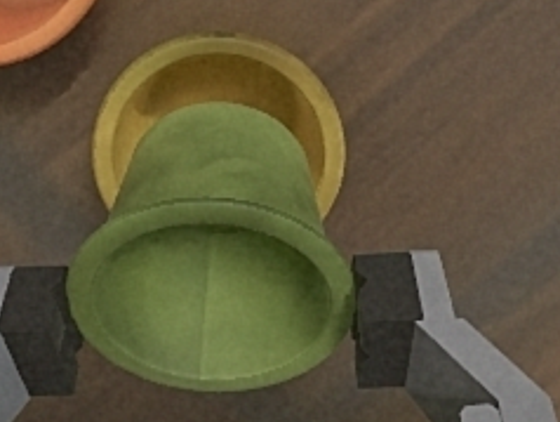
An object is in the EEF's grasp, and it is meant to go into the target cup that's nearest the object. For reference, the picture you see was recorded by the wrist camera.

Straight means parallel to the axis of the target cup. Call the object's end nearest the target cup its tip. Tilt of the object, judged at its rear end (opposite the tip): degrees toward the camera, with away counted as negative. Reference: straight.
-19°
